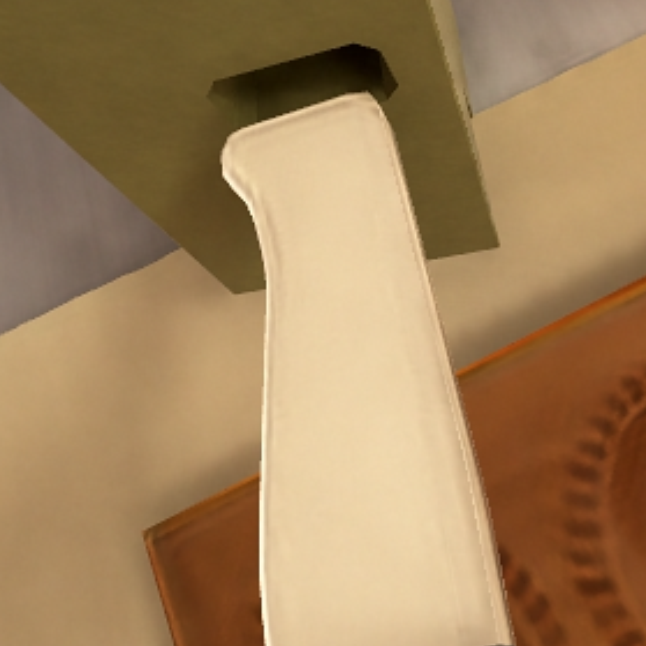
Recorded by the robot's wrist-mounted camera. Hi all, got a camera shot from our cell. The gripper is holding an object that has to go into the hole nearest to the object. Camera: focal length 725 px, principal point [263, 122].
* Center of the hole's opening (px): [302, 91]
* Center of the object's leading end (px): [306, 124]
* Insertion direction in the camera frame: [-0.02, -0.81, 0.58]
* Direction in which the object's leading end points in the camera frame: [-0.06, -0.74, 0.67]
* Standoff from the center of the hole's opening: 5.5 mm
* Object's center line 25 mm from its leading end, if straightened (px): [319, 312]
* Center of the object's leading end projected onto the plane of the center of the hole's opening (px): [303, 90]
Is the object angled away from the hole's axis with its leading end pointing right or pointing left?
Left
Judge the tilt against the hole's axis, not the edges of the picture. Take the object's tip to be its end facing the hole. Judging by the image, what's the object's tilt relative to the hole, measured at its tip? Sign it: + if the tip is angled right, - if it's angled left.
-2°
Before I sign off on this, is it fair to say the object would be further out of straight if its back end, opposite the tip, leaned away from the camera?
No
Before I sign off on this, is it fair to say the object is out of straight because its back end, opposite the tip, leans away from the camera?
No
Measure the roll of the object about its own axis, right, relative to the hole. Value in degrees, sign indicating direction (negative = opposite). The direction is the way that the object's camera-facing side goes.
-1
